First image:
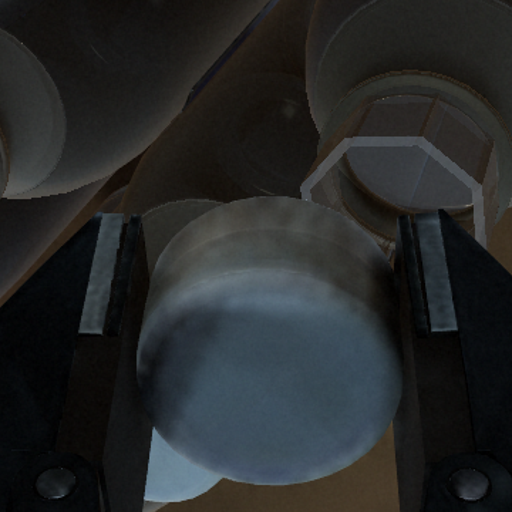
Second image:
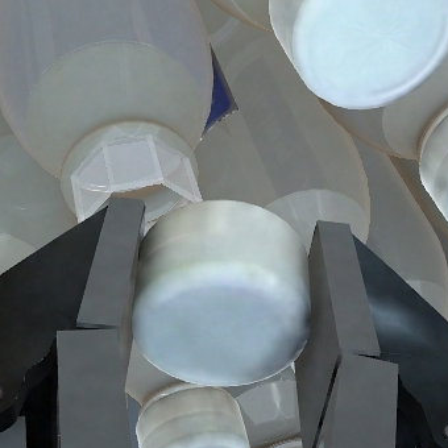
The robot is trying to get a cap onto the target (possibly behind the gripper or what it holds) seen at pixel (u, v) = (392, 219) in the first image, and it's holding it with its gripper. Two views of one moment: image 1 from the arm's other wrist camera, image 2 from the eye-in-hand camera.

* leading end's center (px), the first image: [273, 303]
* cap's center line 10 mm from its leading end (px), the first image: [271, 349]
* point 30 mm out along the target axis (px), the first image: [342, 345]
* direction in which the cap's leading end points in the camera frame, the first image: [0.03, -0.48, 0.88]
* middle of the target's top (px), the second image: [143, 229]
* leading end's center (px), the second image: [222, 264]
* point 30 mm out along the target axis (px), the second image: [170, 340]
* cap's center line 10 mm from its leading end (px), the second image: [221, 303]
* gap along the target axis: 16.8 mm
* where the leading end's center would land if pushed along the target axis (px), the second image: [204, 207]
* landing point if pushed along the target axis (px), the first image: [306, 239]
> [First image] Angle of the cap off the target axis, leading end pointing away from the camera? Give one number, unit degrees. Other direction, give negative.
5.7
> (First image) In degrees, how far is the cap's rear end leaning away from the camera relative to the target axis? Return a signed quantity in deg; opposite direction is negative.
-5.7
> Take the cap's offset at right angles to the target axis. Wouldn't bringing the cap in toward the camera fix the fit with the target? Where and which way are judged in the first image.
Yes
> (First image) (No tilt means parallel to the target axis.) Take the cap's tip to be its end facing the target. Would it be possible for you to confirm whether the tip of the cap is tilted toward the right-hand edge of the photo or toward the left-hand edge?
It is tilted toward the left-hand edge.
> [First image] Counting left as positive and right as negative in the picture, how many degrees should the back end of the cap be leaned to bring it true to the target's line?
13.5°
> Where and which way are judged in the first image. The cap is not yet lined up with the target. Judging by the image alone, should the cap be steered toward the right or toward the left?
Toward the right
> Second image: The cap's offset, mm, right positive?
13.1 mm
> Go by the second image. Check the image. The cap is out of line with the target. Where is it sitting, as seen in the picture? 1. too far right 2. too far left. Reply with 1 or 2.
1
